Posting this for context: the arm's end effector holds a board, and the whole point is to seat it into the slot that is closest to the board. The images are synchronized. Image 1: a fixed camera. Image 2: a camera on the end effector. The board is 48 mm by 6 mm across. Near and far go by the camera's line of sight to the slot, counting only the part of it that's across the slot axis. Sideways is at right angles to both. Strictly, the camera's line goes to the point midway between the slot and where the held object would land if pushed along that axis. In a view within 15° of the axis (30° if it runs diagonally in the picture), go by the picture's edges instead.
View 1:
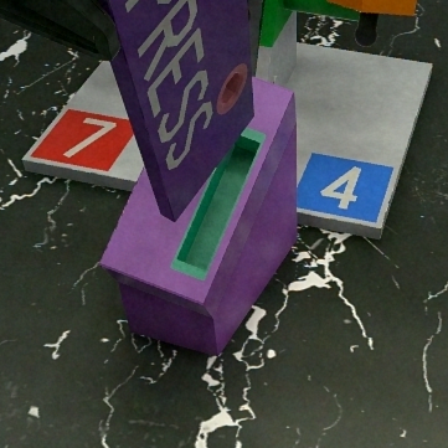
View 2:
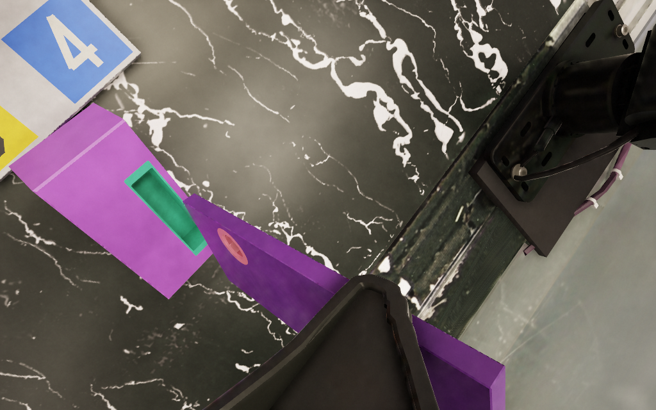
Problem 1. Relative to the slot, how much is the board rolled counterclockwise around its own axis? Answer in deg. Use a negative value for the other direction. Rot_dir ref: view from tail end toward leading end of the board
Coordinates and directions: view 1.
-10

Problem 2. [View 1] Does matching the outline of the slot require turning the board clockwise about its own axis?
No

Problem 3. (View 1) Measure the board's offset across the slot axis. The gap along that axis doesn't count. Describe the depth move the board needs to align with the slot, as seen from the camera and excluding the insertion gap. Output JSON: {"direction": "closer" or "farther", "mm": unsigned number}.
{"direction": "closer", "mm": 1.4}

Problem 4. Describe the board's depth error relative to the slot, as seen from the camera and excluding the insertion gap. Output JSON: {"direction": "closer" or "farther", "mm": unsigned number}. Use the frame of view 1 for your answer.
{"direction": "farther", "mm": 1.4}

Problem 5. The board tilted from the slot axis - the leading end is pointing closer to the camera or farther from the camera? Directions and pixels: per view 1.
Closer

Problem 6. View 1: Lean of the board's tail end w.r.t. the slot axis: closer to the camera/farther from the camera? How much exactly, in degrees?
Farther, 7°

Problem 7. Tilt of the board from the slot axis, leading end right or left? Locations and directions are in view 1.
Left

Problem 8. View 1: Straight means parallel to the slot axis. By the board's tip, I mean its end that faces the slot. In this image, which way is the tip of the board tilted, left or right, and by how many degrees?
Left, 5 degrees
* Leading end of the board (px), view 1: (208, 164)
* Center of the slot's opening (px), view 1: (219, 200)
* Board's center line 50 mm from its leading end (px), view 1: (193, 76)
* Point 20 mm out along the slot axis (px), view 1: (212, 182)
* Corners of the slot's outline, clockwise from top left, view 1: (231, 132), (260, 142), (205, 270), (176, 259)
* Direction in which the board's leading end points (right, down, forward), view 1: [-0.05, 0.33, 0.94]
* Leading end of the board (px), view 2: (212, 239)
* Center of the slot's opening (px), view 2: (174, 213)
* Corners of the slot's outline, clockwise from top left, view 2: (130, 185), (151, 167), (209, 234), (193, 251)
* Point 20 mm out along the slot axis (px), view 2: (197, 229)
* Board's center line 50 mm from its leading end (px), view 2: (283, 286)
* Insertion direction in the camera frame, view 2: [-0.74, -0.37, 0.56]
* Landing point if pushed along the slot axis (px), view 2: (172, 210)
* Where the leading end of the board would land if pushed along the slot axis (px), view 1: (220, 195)

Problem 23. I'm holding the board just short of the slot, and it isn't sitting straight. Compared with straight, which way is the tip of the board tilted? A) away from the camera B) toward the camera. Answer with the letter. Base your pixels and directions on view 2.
A

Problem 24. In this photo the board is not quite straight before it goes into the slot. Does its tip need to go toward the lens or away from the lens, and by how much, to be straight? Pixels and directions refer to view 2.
Toward the lens, 8°
